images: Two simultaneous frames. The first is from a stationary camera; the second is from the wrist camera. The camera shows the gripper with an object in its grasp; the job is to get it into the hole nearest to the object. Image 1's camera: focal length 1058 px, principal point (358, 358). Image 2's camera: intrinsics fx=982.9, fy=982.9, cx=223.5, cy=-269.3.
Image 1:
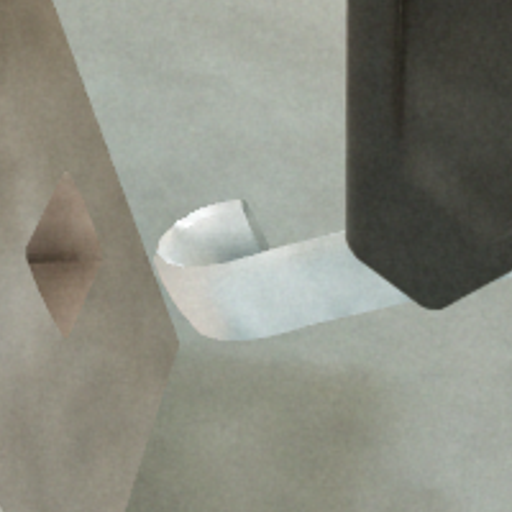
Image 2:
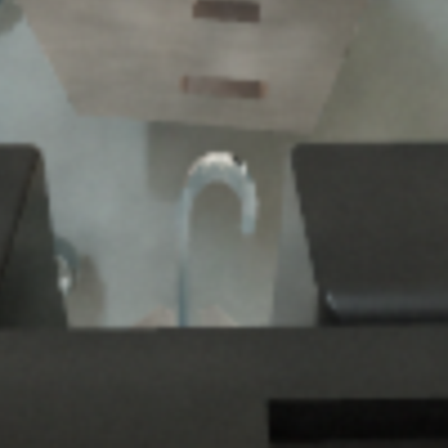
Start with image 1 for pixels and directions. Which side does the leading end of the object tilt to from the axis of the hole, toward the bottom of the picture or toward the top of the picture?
down
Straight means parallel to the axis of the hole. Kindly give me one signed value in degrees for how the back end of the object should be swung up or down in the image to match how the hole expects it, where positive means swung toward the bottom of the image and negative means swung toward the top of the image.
+10.7°
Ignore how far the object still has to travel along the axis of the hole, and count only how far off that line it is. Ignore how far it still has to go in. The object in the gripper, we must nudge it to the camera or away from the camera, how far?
To the camera, 3 mm.
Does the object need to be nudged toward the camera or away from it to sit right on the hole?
Toward it
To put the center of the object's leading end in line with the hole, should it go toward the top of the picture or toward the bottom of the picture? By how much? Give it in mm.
up, 4 mm
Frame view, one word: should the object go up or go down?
up
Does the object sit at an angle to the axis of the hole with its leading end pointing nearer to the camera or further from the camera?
further
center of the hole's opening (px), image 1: (66, 254)
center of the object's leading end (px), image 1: (171, 284)
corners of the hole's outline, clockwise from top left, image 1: (68, 164), (104, 253), (65, 345), (21, 255)
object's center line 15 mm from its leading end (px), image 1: (301, 254)
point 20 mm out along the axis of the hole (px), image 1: (246, 248)
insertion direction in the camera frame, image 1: [-0.98, 0.01, 0.18]
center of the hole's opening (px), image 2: (223, 87)
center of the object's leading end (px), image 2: (218, 160)
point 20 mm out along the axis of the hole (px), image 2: (213, 220)
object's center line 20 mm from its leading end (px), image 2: (219, 297)
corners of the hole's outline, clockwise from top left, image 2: (177, 74), (270, 81), (266, 99), (179, 93)
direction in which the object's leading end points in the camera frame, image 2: [-0.01, -0.73, 0.68]
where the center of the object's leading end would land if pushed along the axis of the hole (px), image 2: (222, 94)
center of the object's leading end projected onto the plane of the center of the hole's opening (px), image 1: (80, 286)
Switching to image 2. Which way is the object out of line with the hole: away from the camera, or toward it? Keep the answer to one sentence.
It is out of line away from the camera.
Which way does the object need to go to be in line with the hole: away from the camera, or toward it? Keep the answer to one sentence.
It needs to go toward the camera.
